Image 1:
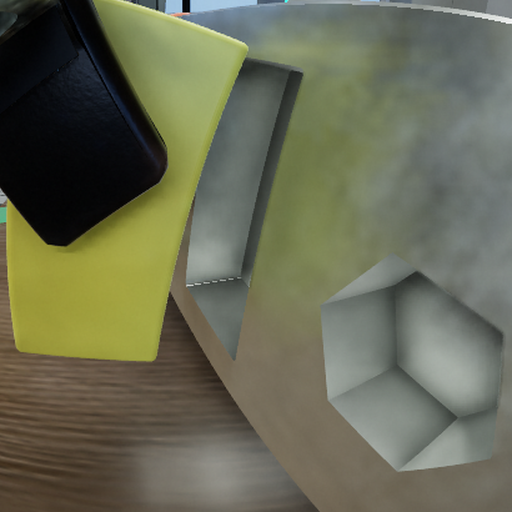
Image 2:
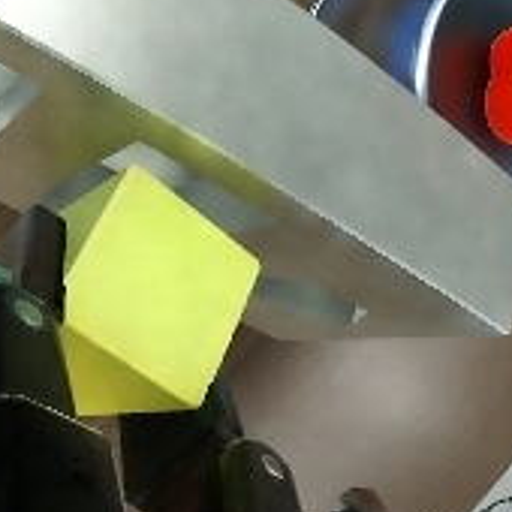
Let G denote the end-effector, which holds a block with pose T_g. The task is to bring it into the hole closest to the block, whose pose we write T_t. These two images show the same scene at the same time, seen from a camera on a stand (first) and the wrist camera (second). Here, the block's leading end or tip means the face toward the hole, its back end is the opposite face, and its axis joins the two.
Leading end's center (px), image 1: (174, 196)
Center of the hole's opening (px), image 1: (223, 207)
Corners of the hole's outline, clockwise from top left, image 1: (226, 54), (305, 68), (235, 363), (185, 284)
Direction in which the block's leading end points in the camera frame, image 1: [0.75, 0.12, 0.64]
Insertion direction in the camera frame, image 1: [0.71, -0.09, 0.70]
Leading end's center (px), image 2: (117, 251)
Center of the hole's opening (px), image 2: (136, 210)
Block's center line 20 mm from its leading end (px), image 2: (73, 335)
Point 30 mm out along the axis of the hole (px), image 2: (84, 344)
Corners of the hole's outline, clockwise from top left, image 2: (27, 201), (138, 140), (280, 222), (134, 255)
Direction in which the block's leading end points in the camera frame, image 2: [0.40, -0.79, 0.47]
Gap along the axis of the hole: 10 mm
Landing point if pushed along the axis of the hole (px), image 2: (135, 206)
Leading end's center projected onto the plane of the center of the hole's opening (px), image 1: (222, 195)
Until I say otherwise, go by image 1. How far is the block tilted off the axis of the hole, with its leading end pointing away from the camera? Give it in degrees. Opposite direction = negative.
-6
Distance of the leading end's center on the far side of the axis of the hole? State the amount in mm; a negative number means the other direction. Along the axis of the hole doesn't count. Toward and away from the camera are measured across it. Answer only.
0
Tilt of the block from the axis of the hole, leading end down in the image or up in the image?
Down
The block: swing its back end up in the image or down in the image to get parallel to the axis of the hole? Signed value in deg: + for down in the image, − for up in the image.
+11
